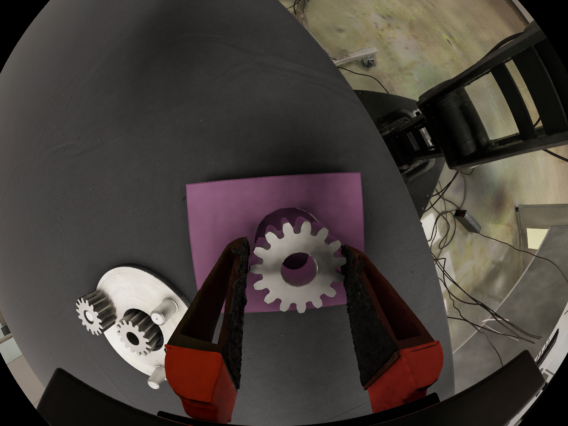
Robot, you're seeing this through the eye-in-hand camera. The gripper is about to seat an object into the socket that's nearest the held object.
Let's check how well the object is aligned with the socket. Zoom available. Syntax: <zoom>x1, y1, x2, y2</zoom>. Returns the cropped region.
<zoom>230, 180, 360, 310</zoom>
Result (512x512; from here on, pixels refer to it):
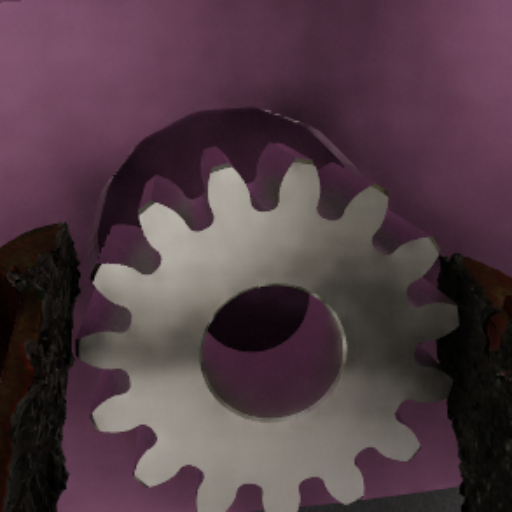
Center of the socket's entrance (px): [237, 256]
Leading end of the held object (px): [252, 297]
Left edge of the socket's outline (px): [87, 256]
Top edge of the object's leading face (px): [253, 140]
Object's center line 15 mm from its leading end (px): [264, 328]
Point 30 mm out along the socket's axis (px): [251, 299]
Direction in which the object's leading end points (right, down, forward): [-0.05, -0.05, 1.00]
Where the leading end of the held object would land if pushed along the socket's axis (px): [243, 269]
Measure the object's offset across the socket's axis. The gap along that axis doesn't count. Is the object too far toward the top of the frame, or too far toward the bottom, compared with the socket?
Too far toward the bottom
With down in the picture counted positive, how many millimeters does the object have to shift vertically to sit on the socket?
-2.1 mm
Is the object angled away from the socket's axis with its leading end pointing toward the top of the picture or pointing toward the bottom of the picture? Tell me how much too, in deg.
1.2° up
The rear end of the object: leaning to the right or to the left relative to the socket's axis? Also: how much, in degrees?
0.9° right
